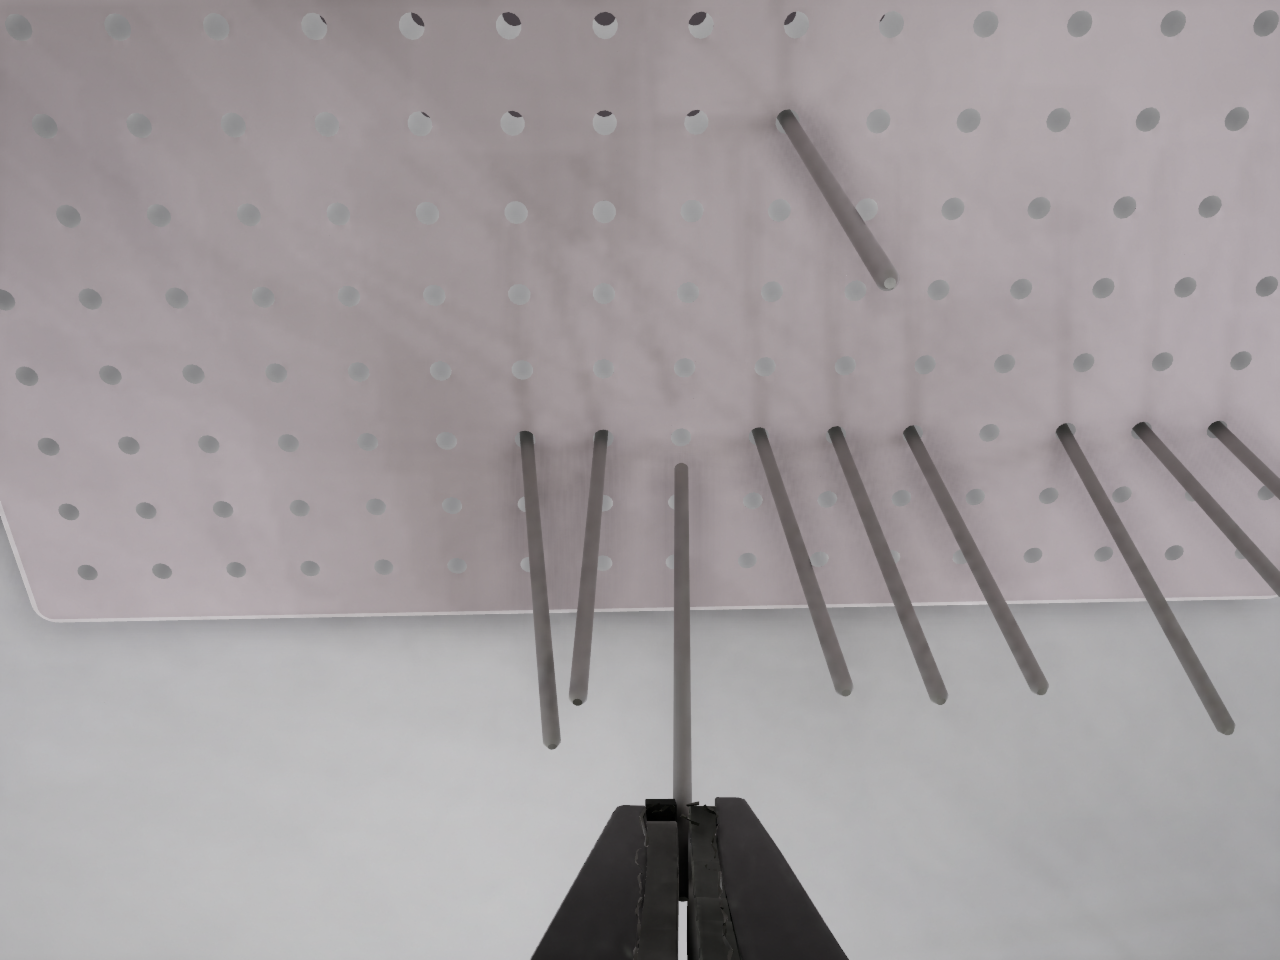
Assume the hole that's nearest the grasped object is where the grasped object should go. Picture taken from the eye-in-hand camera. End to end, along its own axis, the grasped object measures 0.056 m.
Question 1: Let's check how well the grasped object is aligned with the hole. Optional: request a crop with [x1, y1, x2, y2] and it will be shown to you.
[550, 390, 800, 640]
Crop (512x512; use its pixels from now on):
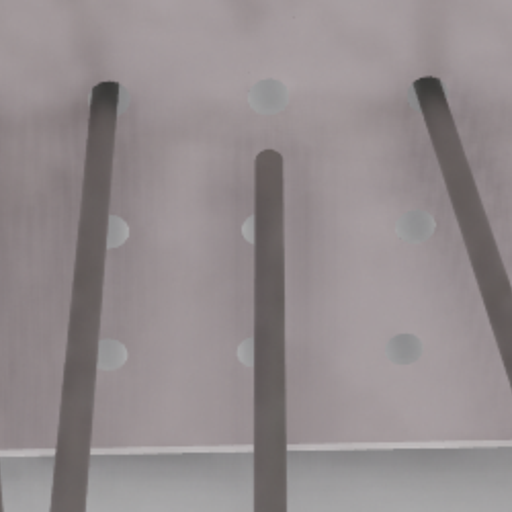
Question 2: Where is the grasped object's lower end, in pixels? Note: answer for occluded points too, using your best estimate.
[269, 154]
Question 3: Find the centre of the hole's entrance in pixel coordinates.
[268, 97]
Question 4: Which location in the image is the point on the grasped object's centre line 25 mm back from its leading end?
[270, 471]
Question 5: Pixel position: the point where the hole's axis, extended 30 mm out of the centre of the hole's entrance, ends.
[308, 389]
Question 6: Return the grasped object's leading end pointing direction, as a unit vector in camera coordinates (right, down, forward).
[0.03, -0.66, 0.76]
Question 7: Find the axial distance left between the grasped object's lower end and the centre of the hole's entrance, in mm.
6.9 mm
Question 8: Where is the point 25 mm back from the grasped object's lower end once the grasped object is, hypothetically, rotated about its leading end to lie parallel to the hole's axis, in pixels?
[302, 412]
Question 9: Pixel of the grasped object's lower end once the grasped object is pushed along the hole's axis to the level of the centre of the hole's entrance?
[261, 96]
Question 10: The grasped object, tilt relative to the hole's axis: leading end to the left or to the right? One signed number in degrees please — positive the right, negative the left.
+5
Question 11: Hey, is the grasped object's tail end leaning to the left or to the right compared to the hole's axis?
left
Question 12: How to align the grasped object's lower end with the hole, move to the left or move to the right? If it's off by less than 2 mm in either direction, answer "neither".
neither
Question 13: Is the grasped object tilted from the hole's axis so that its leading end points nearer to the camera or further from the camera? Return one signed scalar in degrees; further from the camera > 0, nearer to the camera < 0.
-9
